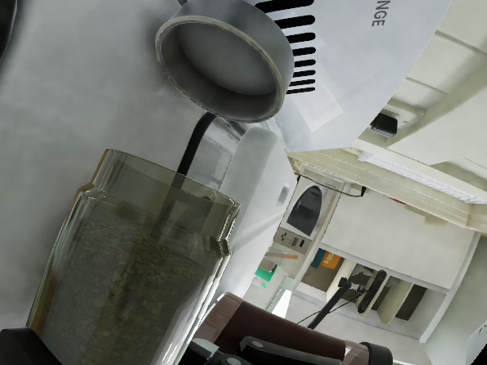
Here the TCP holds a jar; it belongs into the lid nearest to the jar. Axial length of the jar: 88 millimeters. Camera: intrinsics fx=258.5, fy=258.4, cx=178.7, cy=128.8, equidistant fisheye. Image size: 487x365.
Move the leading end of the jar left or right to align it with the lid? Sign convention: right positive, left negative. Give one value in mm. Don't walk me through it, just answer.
-5.5
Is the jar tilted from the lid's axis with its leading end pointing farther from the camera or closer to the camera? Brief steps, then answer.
If it were straight, the jar would be seen about 80° from end-on
It's seen about 84° from end-on
Its rear end leans 84 - 80 = 4° farther from the camera, so its leading end points closer to the camera
Answer: closer
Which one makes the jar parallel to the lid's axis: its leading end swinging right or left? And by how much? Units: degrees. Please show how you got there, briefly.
Leading end at (172, 180)
50 mm back along its center line: (106, 331)
If it were straight, that would be at (79, 323)
The difference has a component of 27.7 px right
At about 3.54 px/mm, that's 27.7 / 3.54 = 7.8 mm
Its rear end leans asin(7.8 / 50) = 9° that way, so its leading end points left
Answer: right, 9°
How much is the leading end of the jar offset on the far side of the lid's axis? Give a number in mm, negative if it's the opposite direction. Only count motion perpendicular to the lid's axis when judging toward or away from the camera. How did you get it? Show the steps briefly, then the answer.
Leading end at (172, 180), lid at (214, 77)
Gap along the axis ≈ 33.7 mm
Pushed straight in, it lands at (226, 90)
Its miss has a component of 5.1 px farther from the camera
Scale that way ≈ 1.71 px/mm
Offset = 5.1 / 1.71 = 3.0 mm
Answer: 3.0
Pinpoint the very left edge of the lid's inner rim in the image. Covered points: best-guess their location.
(159, 44)
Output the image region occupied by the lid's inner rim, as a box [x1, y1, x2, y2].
[159, 23, 276, 118]
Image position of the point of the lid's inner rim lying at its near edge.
(236, 36)
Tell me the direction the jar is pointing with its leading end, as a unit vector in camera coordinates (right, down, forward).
[0.38, -0.88, 0.29]
